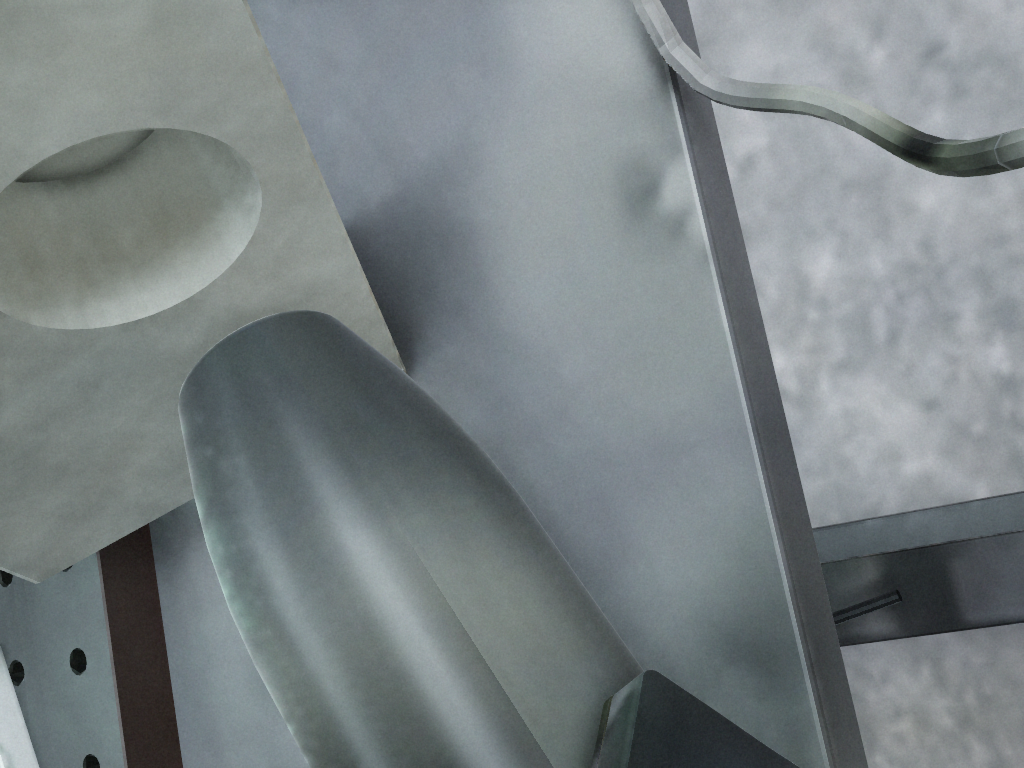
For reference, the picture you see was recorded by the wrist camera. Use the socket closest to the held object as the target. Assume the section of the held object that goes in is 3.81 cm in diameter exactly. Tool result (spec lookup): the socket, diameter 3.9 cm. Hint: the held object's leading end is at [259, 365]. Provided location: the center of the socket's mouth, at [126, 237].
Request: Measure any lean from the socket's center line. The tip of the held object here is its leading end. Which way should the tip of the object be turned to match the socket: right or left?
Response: Right
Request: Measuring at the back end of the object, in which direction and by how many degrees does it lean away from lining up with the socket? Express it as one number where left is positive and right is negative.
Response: -4°
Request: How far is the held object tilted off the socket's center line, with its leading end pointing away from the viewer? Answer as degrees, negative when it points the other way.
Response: 1
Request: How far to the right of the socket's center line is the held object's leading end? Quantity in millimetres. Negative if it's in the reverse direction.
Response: 8
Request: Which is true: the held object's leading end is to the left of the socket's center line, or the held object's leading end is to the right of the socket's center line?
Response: right
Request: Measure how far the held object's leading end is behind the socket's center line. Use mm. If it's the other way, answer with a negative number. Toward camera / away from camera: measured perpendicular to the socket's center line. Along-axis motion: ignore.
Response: 11
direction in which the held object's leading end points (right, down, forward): [-0.55, -0.75, 0.36]
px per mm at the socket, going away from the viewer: 4.7
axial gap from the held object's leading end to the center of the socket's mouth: 20 mm
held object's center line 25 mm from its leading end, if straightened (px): [337, 515]
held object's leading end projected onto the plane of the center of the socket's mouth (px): [203, 257]
